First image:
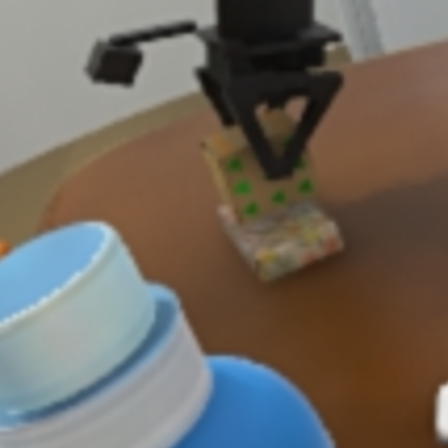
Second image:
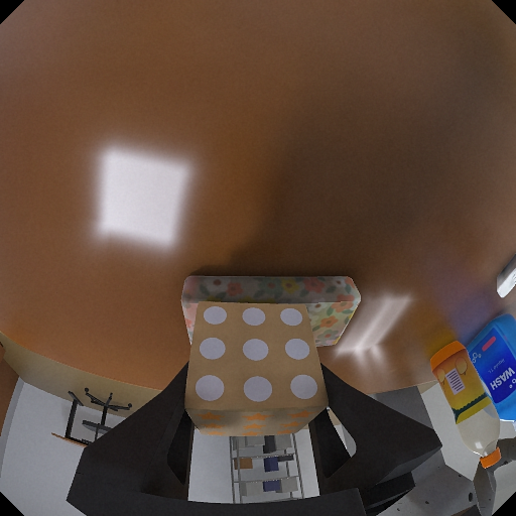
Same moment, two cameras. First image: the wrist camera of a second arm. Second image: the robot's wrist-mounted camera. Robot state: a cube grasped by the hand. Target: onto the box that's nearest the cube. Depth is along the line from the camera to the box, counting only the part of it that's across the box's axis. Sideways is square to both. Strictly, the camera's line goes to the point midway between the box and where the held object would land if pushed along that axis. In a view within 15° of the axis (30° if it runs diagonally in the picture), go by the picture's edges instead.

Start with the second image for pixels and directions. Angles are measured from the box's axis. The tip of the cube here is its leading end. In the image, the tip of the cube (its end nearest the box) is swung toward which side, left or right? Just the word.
right
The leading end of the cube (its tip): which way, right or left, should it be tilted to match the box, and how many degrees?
Left, 1.9°
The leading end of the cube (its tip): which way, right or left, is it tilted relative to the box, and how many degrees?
Right, 1.9°
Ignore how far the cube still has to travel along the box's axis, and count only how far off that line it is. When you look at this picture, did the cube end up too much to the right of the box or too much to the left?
left
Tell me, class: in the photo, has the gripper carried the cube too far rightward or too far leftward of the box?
It has carried it too far leftward.
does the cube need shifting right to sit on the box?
yes
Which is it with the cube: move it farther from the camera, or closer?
Move it farther from the camera, 8 mm.
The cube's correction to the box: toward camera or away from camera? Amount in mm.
Away from camera, 8 mm.
